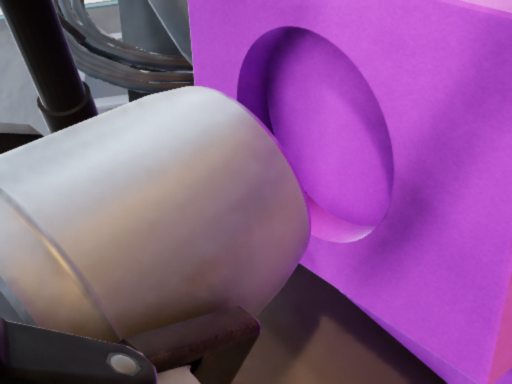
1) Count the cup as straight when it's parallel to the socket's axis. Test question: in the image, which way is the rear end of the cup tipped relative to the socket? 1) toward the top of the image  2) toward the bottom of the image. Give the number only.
2
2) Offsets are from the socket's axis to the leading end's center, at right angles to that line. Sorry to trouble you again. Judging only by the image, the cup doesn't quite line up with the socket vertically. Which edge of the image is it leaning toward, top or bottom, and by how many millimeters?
Bottom, 2 mm
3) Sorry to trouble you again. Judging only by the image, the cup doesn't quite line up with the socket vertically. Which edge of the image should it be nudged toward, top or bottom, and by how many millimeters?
Top, 2 mm
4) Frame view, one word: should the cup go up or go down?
up
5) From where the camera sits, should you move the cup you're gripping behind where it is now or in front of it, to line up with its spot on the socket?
In front
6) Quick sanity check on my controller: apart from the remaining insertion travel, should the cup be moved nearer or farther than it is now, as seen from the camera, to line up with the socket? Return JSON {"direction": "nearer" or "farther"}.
{"direction": "nearer"}
